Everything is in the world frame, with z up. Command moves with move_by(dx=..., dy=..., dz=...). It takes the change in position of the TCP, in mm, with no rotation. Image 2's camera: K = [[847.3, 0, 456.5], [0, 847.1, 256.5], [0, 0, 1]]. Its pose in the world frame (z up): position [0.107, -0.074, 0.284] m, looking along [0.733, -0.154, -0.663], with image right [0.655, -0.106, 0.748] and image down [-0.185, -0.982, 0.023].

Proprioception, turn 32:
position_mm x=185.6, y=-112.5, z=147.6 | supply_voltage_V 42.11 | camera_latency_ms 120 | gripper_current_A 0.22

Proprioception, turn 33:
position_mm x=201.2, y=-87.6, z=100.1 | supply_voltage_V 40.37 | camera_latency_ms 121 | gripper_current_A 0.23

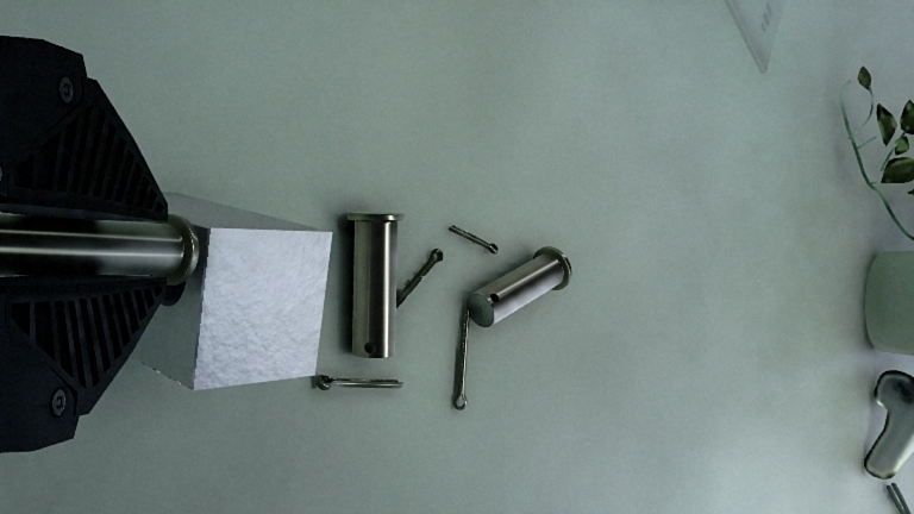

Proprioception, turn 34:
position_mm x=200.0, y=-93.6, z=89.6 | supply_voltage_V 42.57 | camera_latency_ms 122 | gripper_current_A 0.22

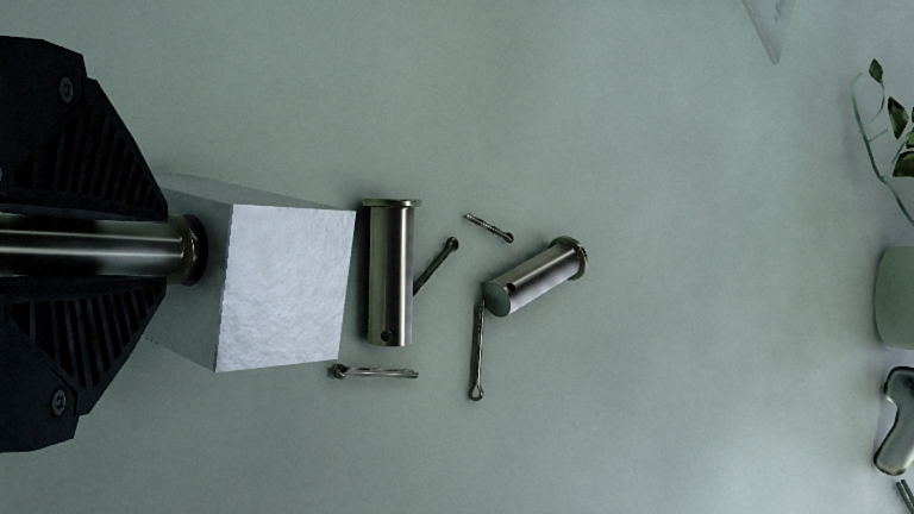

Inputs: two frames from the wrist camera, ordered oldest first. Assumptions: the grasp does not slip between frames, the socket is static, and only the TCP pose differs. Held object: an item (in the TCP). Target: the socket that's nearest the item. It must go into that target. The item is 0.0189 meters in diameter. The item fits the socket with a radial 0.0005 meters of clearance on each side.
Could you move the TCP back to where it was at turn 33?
move_by(dx=1.2, dy=6.0, dz=10.5)

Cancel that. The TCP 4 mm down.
move_by(dx=0.0, dy=0.0, dz=-4.0)
